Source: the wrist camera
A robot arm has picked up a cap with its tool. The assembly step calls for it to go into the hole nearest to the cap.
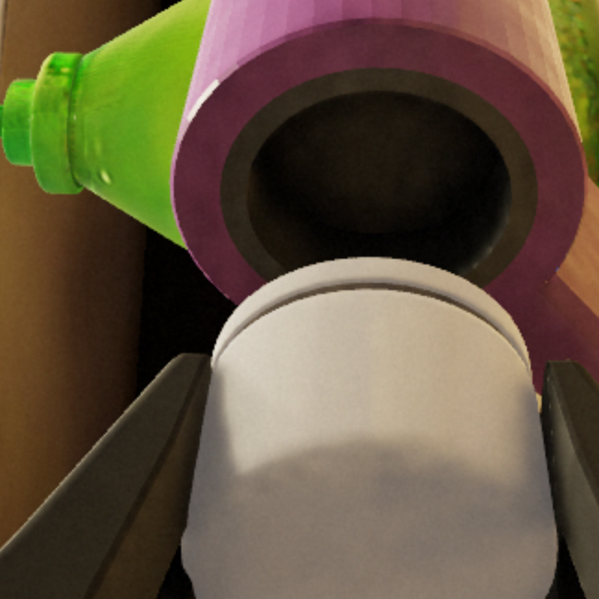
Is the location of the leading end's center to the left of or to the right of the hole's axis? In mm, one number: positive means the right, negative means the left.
-1

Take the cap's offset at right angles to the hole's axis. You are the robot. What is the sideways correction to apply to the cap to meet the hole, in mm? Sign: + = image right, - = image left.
+1 mm

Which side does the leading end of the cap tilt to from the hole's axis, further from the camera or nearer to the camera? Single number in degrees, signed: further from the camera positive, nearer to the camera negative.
0

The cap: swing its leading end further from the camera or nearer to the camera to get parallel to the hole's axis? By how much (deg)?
0 degrees

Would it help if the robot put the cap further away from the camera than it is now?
Yes

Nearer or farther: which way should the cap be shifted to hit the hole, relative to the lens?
Farther
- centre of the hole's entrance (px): x=378, y=201
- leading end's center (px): x=370, y=375
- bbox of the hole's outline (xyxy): [246, 90, 512, 300]
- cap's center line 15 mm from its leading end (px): x=369, y=508
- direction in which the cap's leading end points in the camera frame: [0.01, -0.53, 0.85]
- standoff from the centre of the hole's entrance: 30 mm
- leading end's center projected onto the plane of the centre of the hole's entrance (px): x=372, y=183
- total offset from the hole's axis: 3 mm
